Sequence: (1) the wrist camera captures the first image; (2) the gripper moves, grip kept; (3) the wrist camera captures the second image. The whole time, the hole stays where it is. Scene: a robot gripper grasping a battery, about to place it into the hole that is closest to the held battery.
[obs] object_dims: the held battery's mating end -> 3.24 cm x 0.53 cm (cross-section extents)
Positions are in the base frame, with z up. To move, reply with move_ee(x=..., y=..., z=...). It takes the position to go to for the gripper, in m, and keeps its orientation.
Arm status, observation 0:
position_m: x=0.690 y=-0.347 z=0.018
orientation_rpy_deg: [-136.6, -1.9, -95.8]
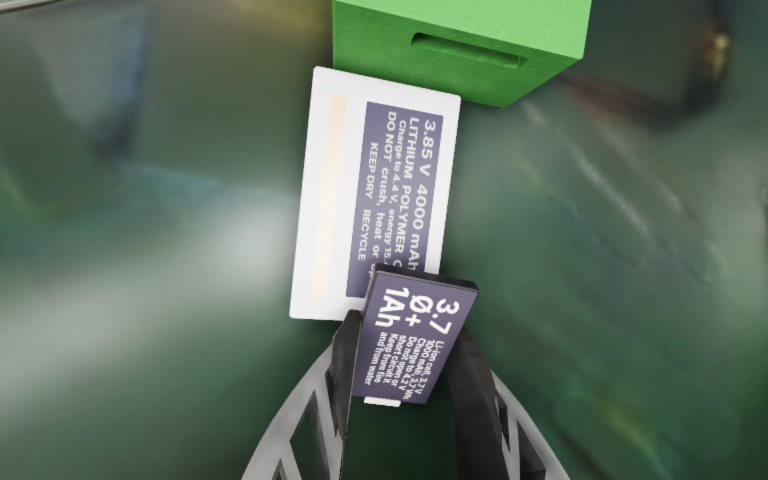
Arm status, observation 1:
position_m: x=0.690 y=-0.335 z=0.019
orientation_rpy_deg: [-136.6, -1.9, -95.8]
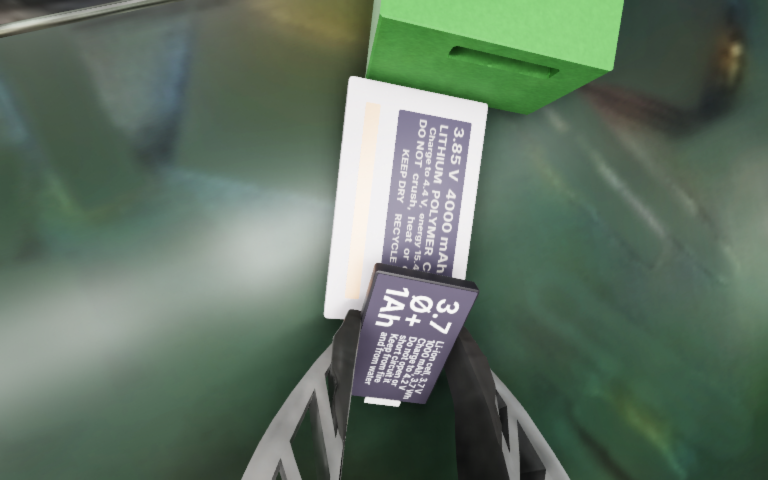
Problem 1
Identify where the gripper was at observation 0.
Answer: x=0.690 y=-0.347 z=0.018
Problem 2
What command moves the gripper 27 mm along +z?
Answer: move_ee(x=0.690, y=-0.335, z=0.046)
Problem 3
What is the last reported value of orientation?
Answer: [-136.6, -1.9, -95.8]
